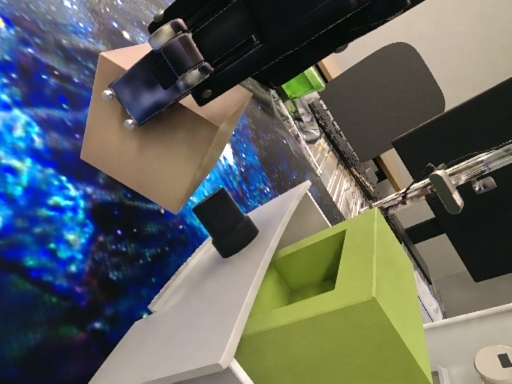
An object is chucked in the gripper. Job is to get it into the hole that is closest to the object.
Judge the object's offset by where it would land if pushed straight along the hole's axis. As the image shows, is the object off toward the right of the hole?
Yes
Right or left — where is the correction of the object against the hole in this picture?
Left
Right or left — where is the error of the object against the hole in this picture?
Right
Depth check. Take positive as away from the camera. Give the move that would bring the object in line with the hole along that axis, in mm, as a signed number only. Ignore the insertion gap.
-2.6
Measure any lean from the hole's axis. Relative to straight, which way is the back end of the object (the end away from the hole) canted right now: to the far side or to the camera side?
Far side
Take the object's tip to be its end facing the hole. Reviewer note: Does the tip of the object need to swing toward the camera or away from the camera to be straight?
The tip needs to swing 3° away from the camera.
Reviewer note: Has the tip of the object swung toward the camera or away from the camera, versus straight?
The tip has swung 3° toward the camera.
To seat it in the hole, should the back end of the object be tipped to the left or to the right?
right
